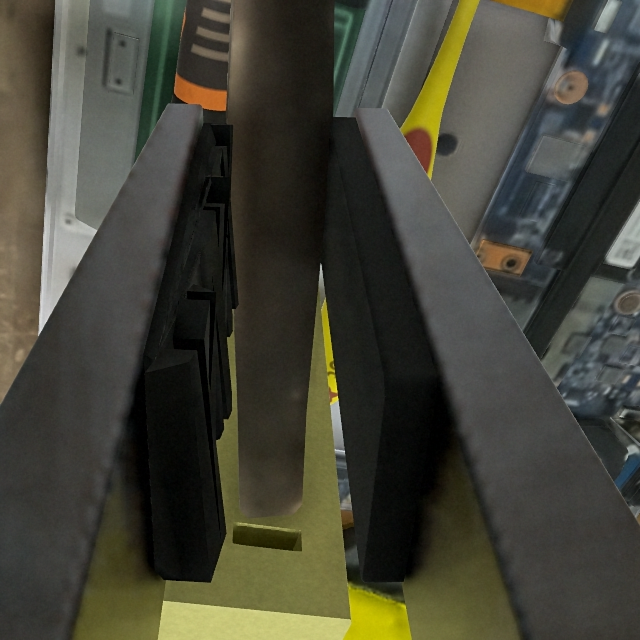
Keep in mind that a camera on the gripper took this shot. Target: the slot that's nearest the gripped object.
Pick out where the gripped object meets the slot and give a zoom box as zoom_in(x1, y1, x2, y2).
zoom_in(170, 380, 420, 630)
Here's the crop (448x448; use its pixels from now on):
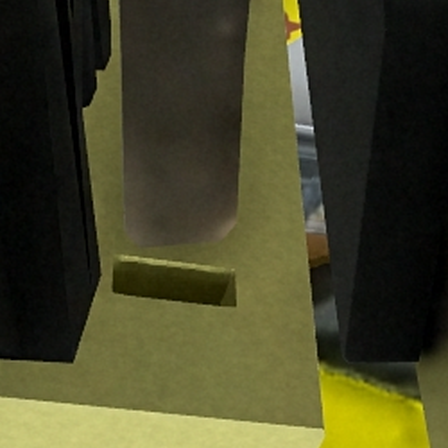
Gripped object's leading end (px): (179, 235)
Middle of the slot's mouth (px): (174, 281)
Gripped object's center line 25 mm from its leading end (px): (184, 23)
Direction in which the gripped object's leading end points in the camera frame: [-0.06, 0.82, 0.56]
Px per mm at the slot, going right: 11.0
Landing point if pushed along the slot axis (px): (168, 265)

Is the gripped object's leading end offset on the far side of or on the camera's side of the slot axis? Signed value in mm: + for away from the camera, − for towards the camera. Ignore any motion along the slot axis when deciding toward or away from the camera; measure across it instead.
1.4

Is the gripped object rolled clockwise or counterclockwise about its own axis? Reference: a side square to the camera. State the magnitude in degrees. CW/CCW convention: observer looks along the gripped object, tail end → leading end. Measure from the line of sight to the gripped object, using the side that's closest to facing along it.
Counterclockwise, 6 degrees

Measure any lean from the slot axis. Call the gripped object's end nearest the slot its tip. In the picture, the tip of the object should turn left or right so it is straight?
left

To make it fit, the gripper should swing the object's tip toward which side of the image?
Left

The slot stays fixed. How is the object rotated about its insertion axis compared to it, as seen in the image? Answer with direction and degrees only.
counterclockwise 5 degrees

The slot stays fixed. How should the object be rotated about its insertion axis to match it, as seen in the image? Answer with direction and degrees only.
clockwise 5 degrees
